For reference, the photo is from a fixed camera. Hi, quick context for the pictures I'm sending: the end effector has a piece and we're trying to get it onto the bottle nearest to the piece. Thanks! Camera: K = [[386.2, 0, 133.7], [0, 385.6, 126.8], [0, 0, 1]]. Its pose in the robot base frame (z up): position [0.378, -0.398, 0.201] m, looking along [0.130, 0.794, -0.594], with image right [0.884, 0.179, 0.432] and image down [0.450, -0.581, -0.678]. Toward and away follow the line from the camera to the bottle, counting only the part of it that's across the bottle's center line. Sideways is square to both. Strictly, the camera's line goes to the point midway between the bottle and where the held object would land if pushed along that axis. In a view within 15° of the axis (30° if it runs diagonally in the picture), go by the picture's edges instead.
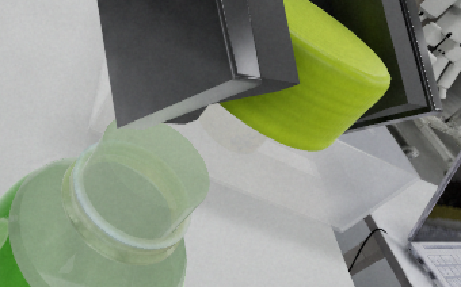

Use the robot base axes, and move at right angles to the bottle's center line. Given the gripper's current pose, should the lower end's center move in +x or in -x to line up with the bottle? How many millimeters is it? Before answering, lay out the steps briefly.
Move right ≈ -5.5 mm, along [0.95, -0.32, 0.00]
Move away from the camera ≈ 1.5 mm, along [0.32, 0.95, 0.00]
x: -5.5 × 0.95 + 1.5 × 0.32 = -4.7 mm
Final answer: -x, 4.7 mm
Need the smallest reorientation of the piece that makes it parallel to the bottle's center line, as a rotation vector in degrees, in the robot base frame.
[1, 0, 0]
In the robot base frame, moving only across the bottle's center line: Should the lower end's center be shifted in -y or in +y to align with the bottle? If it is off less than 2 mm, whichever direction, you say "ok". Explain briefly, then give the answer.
Move right ≈ -5.5 mm, along [0.95, -0.32, 0.00]
Move away from the camera ≈ 1.5 mm, along [0.32, 0.95, 0.00]
y: -5.5 × -0.32 + 1.5 × 0.95 = 3.2 mm
Final answer: +y
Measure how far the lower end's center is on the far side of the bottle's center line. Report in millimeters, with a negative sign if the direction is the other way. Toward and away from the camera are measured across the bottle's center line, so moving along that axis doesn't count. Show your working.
Lower end at (255, 82), bottle at (158, 158)
Gap along the axis ≈ 26.7 mm
Pushed straight on, it lands at (176, 177)
Its miss has a component of 4.5 px towards the camera
Scale that way ≈ 2.94 px/mm
Offset = 4.5 / 2.94 = 1.5 mm
Final answer: -1.5
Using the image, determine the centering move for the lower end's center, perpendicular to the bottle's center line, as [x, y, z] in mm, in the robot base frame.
[-4.8, 3.2, 0.0]
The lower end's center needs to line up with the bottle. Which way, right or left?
Left
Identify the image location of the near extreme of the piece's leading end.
(233, 116)
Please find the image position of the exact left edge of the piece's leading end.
(182, 30)
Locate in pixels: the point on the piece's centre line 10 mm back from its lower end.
(296, 33)
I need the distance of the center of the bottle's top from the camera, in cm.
8.3 cm
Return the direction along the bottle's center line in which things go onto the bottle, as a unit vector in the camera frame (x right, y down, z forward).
[-0.43, 0.68, 0.59]
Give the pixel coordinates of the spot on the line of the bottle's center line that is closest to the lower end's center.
(230, 60)
